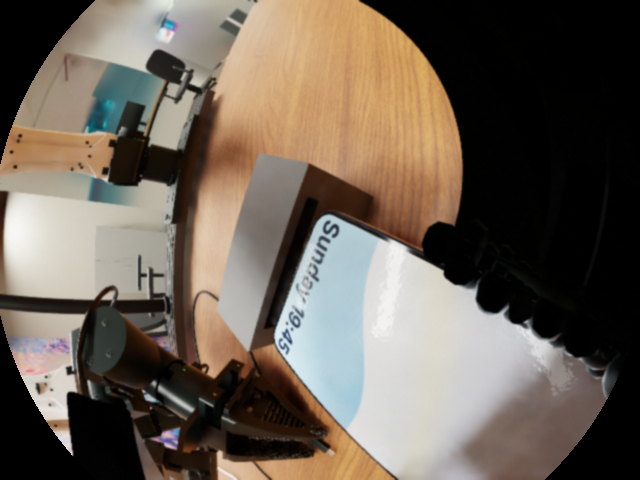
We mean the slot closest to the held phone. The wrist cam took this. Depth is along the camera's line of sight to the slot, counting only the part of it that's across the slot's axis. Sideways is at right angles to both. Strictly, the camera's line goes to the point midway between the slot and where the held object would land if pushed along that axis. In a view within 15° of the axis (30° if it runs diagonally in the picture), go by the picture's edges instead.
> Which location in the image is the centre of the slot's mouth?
(288, 270)
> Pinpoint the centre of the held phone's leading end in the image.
(297, 280)
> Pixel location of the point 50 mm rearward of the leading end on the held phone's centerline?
(373, 349)
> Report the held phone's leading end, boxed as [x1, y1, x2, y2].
[271, 214, 328, 333]
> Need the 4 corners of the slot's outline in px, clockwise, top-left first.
(307, 196), (319, 200), (275, 326), (263, 329)
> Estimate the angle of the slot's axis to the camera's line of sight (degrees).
51°
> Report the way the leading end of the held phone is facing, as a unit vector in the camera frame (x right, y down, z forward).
[-0.59, -0.37, 0.71]
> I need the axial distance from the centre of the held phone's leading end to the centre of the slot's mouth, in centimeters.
0.97 cm
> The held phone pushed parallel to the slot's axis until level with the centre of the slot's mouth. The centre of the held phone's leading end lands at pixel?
(284, 271)
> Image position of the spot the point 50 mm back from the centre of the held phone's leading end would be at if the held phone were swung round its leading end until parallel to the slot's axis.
(385, 342)
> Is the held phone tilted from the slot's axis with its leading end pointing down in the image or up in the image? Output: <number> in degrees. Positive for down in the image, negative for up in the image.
-5
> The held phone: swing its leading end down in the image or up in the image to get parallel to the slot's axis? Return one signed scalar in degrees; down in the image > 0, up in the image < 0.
5
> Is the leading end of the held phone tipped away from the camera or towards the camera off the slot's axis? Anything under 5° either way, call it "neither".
away
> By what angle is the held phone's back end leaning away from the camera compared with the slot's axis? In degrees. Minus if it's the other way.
-8
